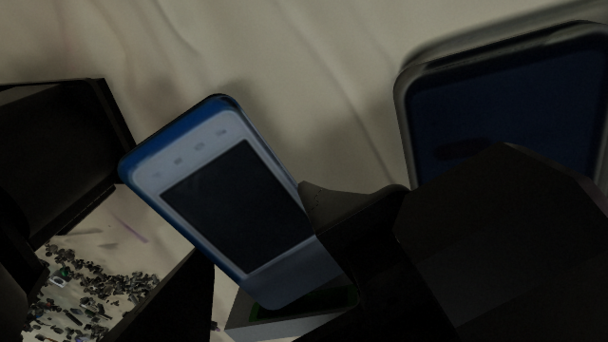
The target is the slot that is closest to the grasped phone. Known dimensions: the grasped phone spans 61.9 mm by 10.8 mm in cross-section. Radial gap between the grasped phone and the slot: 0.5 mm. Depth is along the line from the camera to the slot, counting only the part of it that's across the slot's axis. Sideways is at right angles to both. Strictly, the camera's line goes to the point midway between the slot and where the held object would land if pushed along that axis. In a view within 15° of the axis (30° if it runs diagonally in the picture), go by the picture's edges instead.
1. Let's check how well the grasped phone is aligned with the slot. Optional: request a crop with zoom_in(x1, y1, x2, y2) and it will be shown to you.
zoom_in(100, 42, 400, 342)
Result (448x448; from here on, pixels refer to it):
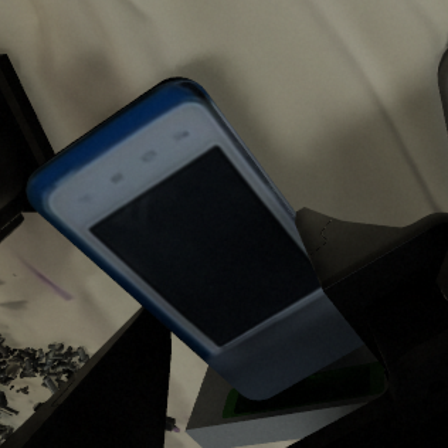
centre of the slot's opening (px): (299, 390)
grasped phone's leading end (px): (315, 363)
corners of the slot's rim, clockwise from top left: (239, 389), (369, 365), (369, 392), (232, 414)
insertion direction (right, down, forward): [0.45, 0.78, 0.45]
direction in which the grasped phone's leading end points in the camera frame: [0.51, 0.73, 0.45]
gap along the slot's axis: 5 mm
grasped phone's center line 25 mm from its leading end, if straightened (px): (287, 325)
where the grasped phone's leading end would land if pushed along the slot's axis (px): (320, 369)
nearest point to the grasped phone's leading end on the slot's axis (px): (293, 384)
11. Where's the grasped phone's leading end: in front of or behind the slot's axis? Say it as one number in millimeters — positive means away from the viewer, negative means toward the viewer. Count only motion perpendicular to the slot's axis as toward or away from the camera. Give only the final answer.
+1
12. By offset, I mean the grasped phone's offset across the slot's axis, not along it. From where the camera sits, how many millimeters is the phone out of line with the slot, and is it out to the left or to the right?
12 mm, to the right
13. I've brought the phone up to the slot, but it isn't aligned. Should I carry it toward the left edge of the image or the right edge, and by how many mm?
The left edge, 12 mm
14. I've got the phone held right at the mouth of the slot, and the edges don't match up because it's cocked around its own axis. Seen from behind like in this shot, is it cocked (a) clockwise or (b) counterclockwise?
b
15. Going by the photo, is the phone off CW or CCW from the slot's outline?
It's off 18° CCW.
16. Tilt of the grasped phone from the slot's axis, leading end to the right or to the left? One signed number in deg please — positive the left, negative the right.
-5
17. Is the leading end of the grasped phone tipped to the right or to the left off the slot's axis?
right
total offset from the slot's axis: 12 mm
